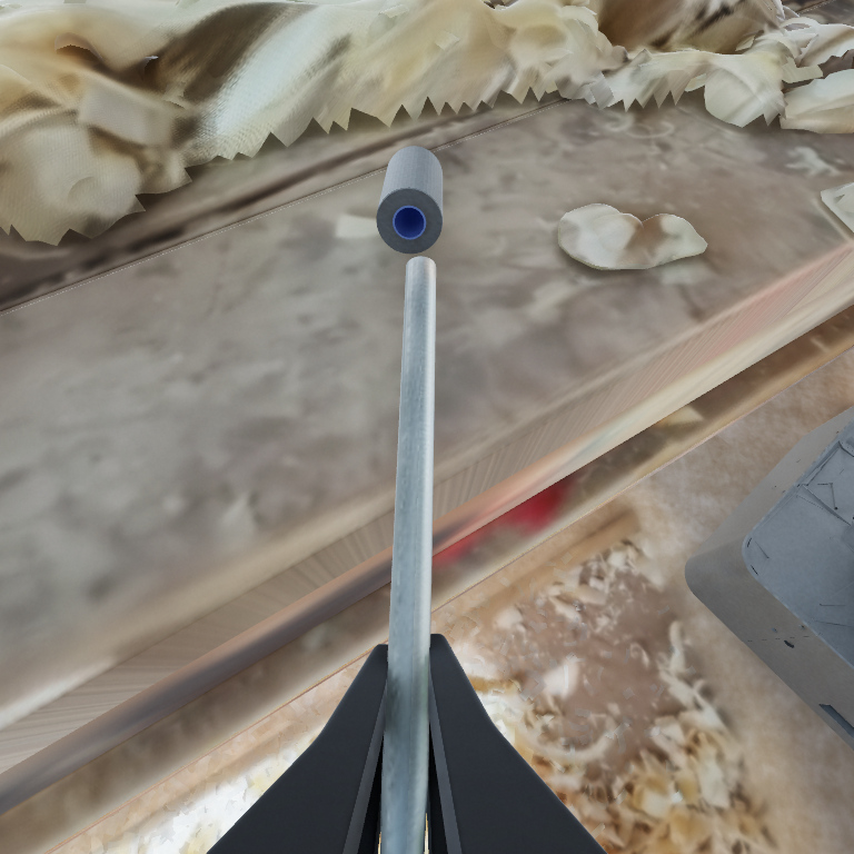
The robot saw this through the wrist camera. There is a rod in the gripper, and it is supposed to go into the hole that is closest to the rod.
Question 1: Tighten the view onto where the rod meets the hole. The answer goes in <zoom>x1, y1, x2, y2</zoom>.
<zoom>330, 160, 560, 390</zoom>
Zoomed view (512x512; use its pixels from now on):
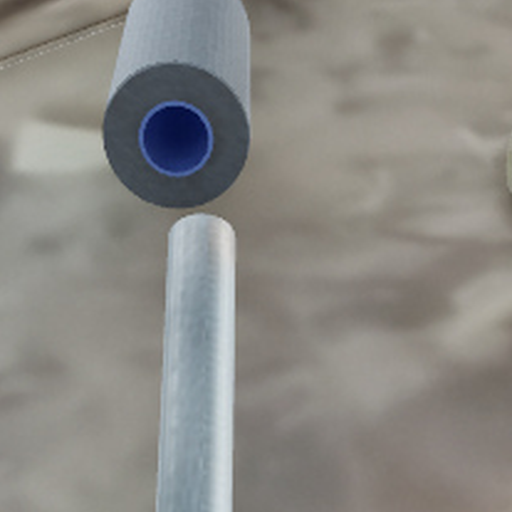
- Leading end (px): (202, 233)
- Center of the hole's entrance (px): (176, 139)
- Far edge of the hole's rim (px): (173, 172)
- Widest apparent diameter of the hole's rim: 68 px
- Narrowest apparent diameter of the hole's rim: 64 px
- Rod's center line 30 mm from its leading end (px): (195, 433)
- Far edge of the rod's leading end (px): (199, 257)
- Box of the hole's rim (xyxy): [143, 105, 208, 172]
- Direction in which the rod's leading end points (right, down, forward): [0.02, -0.90, 0.44]
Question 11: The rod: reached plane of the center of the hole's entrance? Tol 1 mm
No
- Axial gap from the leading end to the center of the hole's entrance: 27.9 mm
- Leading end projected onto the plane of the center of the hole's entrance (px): (208, 140)
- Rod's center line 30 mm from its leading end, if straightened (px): (193, 369)
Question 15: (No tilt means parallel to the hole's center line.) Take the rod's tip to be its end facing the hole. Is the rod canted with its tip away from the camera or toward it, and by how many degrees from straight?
Tip toward the camera, 19°
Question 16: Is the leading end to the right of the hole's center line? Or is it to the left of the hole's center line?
Right
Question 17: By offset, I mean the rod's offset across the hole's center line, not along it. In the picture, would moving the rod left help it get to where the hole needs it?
Yes
